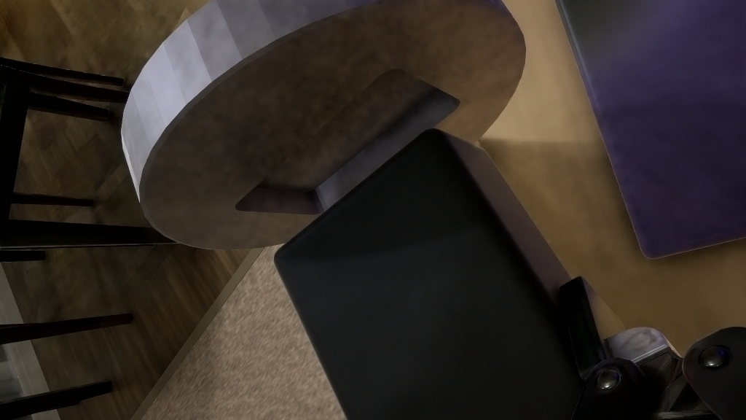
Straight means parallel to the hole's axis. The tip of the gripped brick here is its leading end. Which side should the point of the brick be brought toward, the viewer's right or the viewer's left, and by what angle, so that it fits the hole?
The viewer's right, 3°
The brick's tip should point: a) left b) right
b
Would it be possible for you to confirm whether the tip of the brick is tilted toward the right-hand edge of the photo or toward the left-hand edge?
It is tilted toward the left-hand edge.
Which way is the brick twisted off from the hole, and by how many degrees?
Clockwise, 3°
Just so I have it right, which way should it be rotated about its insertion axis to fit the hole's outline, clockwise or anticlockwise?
Anticlockwise
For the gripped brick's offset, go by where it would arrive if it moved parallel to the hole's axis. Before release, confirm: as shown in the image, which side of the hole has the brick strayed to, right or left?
Right
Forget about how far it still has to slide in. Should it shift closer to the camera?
Yes
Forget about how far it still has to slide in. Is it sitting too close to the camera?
No
